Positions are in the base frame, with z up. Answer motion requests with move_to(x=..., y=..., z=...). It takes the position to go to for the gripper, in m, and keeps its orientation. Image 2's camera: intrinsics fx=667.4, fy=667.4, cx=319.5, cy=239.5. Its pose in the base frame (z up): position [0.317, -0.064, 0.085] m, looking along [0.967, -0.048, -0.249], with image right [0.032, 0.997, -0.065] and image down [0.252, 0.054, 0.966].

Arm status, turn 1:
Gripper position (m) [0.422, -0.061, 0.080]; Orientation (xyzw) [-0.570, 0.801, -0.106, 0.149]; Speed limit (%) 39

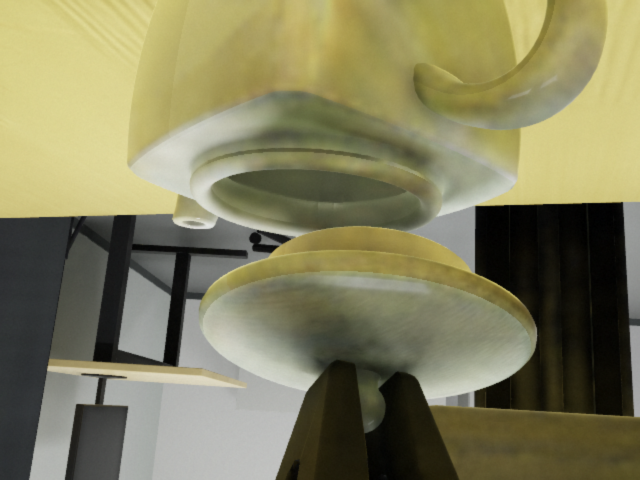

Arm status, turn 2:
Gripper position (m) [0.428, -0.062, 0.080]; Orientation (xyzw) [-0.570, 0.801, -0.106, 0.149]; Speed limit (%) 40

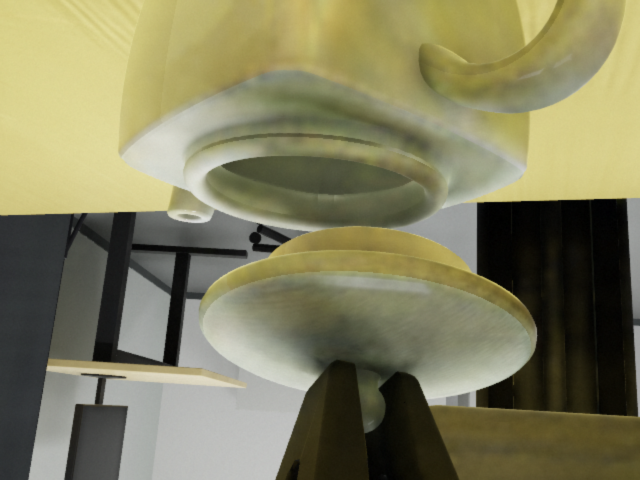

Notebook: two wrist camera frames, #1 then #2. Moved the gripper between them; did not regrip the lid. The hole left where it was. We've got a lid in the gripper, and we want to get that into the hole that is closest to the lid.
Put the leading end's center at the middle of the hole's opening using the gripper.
move_to(x=0.429, y=-0.072, z=0.065)
